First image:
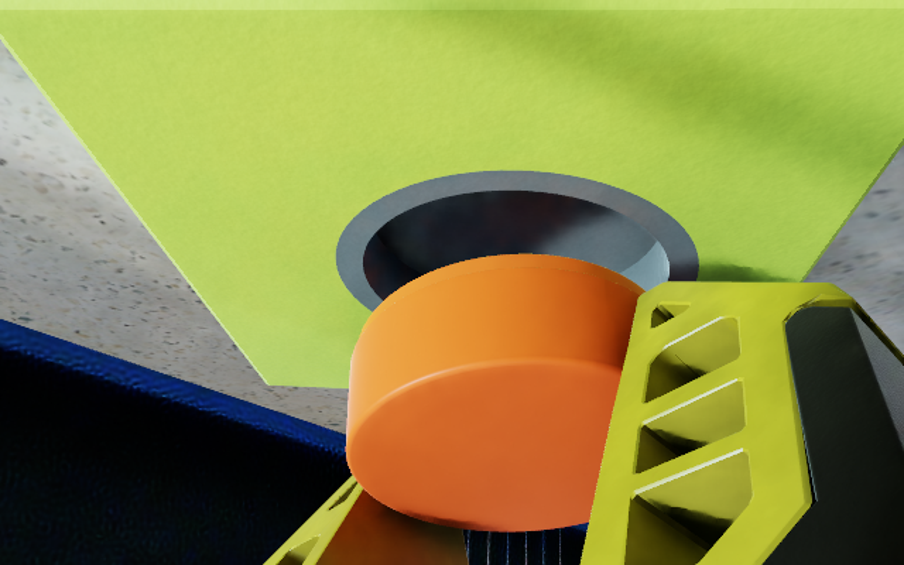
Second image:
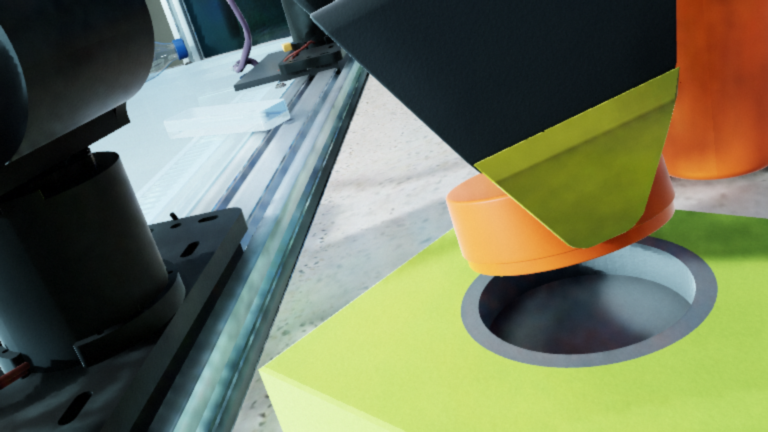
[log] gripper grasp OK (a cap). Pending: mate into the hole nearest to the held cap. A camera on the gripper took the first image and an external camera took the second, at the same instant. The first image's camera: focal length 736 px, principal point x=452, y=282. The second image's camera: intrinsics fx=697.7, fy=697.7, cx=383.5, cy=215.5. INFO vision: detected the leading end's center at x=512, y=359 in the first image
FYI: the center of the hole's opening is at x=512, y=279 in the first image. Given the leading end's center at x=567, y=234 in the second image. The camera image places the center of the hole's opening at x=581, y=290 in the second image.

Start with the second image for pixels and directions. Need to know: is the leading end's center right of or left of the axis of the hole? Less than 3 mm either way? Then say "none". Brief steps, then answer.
Leading end at x=567, y=234, hole at x=581, y=290
Gap along the axis ≈ 15.6 mm
Pushed straight in, it lands at x=577, y=289
Its miss has a component of 4.0 px left
Scale that way ≈ 4.14 px/mm
Offset = 4.0 / 4.14 = 1.0 mm
Final answer: none
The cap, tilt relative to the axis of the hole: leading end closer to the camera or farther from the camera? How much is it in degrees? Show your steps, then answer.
If it were straight, the cap would be seen about 63° from end-on
It's seen about 75° from end-on
Its back end leans 75 - 63 = 12° farther from the camera, so its leading end points closer to the camera
Final answer: Closer, 12°
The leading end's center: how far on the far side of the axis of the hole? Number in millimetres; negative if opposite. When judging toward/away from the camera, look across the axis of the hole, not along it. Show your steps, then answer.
The second image: leading end at x=567, y=234, hole at x=581, y=290
The first image: leading end at x=512, y=359, hole at x=512, y=279
Let g be the gap along the axis, d the offset away from the second image's camera, and s the offset to the right in the second image
s ≈ -1.0 mm
In the second image it looks 13.9 mm out along the axis: 0.85 g + 0.52 d = 13.9
In the first image it looks 0.3 mm across the axis (right is positive): 0.82 d + 0.58 s = 0.3
Solving: g = 15.7 mm, d = 1.1 mm
Final answer: 1.1
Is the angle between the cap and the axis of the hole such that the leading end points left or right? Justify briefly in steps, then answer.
Leading end at x=567, y=234
10 mm back along its center line: x=555, y=195
If it were straight, that would be at x=561, y=197
The difference has a component of 5.4 px left
At about 4.32 px/mm, that's 5.4 / 4.32 = 1.2 mm
Its back end leans asin(1.2 / 10) = 7° that way, so its leading end points right
Final answer: Right
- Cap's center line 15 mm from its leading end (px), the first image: x=518, y=442
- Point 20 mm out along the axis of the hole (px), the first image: x=509, y=388
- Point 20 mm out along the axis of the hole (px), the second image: x=569, y=219
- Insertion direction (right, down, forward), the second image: [0.25, 0.89, 0.38]
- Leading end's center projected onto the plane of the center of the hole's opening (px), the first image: x=515, y=275
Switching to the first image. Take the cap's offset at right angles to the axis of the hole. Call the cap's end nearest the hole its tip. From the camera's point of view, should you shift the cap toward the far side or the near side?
The far side
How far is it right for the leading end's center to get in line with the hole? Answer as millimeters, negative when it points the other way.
-0.3
